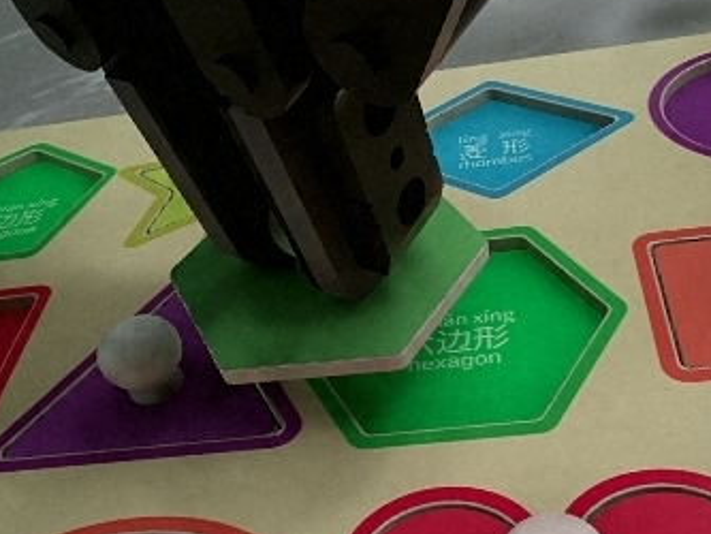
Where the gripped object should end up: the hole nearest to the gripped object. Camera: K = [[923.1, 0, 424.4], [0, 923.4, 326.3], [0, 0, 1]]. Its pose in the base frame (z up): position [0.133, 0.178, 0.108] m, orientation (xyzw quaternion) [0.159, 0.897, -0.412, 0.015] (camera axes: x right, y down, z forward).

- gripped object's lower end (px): (329, 272)
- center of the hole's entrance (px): (451, 325)
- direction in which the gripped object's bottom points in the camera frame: [0.15, 0.69, 0.71]
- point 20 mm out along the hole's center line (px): (433, 228)
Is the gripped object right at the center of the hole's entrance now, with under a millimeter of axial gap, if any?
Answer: no
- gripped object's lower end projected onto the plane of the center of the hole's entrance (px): (349, 341)
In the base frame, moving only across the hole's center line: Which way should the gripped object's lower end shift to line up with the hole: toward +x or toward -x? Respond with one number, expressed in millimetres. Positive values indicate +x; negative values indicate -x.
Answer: -17
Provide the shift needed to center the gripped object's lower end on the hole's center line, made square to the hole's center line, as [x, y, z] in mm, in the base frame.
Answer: [-16.8, 3.9, 0.0]
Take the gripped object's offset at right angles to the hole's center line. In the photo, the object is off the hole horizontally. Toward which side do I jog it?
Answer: The right side
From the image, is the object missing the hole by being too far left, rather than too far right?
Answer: Yes
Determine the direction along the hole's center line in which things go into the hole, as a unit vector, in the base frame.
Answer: [0.00, 0.00, -1.00]
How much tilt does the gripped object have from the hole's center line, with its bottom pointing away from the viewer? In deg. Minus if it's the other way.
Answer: 4
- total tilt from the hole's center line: 4 degrees
